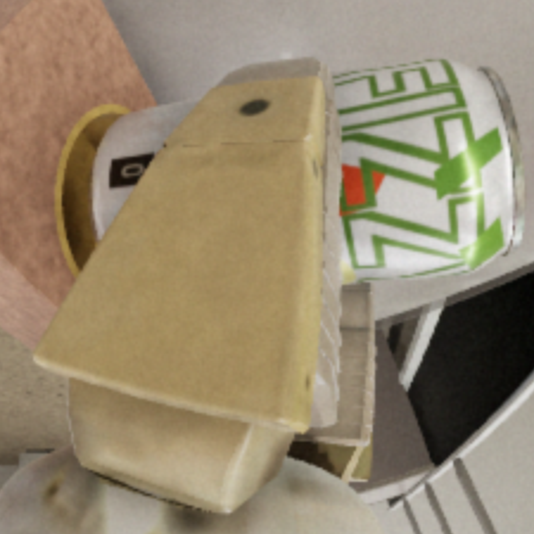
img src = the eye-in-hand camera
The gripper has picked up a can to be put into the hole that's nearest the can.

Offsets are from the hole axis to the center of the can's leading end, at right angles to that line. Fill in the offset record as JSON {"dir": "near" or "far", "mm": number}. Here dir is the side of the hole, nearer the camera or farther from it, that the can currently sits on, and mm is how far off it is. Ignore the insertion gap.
{"dir": "near", "mm": 3}
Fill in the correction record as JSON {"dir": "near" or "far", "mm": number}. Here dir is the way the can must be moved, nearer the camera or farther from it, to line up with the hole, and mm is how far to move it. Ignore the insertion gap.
{"dir": "far", "mm": 3}
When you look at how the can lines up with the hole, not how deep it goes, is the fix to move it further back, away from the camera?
Yes
